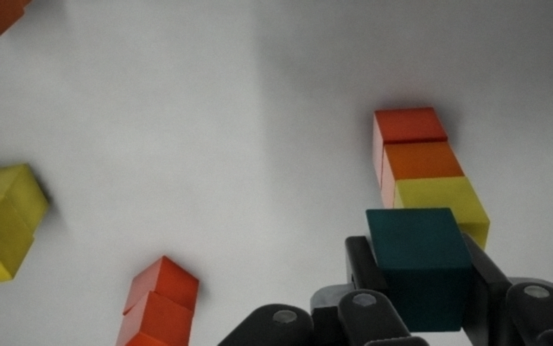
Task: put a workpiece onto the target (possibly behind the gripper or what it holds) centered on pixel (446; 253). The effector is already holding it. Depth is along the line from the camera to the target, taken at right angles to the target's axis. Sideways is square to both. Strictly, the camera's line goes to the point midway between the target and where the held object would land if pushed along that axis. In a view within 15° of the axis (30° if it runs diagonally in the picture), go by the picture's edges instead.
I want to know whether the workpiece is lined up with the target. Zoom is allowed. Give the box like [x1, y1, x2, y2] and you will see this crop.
[220, 66, 500, 346]
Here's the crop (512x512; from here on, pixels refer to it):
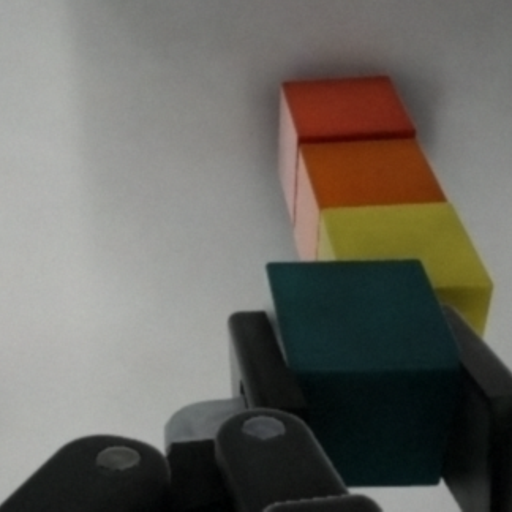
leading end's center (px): [334, 318]
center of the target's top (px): [412, 342]
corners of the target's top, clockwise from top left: [346, 290], [496, 283], [474, 390], [335, 396]
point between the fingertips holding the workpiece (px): [337, 360]
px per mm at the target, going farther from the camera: 4.0
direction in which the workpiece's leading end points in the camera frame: [-0.01, -0.56, 0.83]
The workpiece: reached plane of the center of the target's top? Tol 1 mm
no
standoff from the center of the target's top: 0.63 cm
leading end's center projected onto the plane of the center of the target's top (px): [327, 294]
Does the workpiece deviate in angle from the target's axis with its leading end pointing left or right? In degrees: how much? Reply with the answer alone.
0 deg
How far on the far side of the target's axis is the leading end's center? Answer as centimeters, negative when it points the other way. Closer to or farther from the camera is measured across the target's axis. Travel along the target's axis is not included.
-1.68
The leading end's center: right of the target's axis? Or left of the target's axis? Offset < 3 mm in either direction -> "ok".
left
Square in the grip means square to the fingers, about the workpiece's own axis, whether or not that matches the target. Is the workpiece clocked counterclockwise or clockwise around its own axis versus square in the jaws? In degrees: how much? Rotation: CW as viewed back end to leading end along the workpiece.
1 deg clockwise
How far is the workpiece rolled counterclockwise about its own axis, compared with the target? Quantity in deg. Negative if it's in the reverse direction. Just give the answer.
-2
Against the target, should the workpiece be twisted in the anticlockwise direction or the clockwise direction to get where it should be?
anticlockwise
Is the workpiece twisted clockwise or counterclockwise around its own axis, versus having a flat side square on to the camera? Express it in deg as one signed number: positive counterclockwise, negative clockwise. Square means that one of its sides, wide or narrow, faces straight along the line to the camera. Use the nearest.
-18
